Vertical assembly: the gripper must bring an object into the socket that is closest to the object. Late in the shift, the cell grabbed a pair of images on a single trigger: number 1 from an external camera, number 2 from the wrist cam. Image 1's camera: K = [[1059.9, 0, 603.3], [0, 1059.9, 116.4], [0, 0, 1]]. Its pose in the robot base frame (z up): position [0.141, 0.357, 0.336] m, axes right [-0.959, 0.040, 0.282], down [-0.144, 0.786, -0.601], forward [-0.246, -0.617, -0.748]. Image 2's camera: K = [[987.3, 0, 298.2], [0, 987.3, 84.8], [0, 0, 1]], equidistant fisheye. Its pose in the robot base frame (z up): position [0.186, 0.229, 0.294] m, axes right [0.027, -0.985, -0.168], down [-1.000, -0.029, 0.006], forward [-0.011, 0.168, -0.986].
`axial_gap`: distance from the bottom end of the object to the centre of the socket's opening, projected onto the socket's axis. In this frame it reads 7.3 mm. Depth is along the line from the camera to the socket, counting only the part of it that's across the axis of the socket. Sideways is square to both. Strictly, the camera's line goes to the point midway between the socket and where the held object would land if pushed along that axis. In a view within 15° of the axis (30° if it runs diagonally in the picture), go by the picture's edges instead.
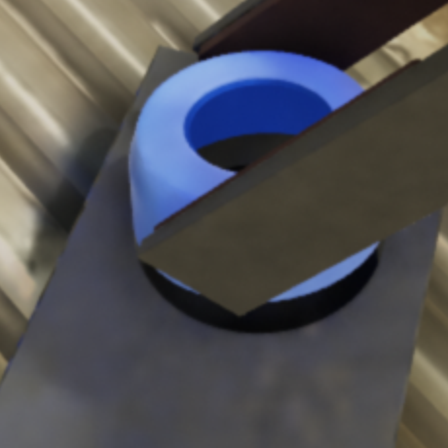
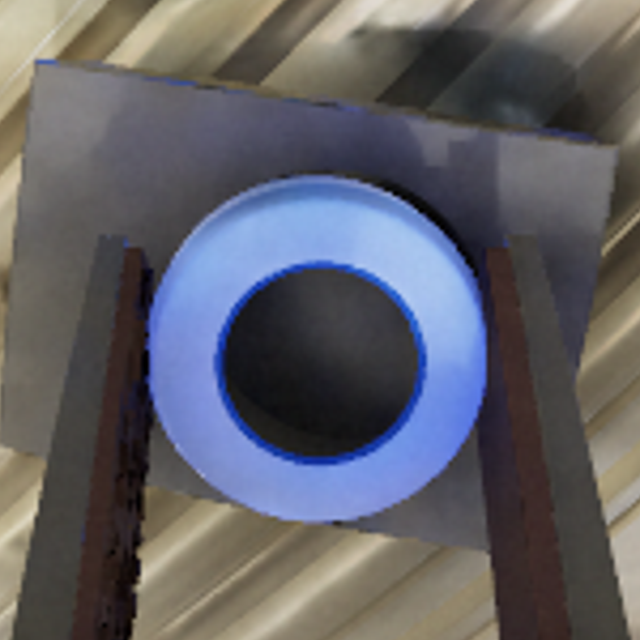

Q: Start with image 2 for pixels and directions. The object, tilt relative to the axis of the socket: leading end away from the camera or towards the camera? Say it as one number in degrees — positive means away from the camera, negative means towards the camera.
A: 9.7
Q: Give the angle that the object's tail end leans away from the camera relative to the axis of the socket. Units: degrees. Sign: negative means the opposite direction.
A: -9.7
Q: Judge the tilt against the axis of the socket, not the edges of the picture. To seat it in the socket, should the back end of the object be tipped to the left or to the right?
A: left
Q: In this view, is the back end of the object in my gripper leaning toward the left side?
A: No
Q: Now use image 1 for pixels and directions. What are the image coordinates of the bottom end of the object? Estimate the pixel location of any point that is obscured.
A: (265, 208)
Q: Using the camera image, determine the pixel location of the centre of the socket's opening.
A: (264, 223)
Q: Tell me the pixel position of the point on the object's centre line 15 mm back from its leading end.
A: (262, 148)
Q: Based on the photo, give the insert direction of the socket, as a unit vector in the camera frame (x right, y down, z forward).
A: [-0.28, 0.60, 0.75]
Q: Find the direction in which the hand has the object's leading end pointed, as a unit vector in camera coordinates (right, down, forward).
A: [-0.18, 0.74, 0.65]
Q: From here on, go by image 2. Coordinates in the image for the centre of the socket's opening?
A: (331, 324)
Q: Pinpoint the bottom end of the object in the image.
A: (315, 336)
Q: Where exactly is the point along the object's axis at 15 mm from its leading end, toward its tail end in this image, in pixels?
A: (319, 356)
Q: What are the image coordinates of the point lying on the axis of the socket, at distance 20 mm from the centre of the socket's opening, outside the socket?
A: (309, 362)
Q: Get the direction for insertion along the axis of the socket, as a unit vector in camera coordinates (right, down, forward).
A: [0.17, -0.01, 0.99]
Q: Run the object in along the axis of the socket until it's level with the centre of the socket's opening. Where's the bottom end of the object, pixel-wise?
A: (323, 323)
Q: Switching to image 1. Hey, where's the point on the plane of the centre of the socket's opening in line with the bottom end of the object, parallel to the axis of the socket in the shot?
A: (263, 229)
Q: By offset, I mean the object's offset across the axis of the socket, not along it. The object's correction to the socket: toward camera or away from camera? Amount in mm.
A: Away from camera, 1 mm.
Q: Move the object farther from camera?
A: Yes
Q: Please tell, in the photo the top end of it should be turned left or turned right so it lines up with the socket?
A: right
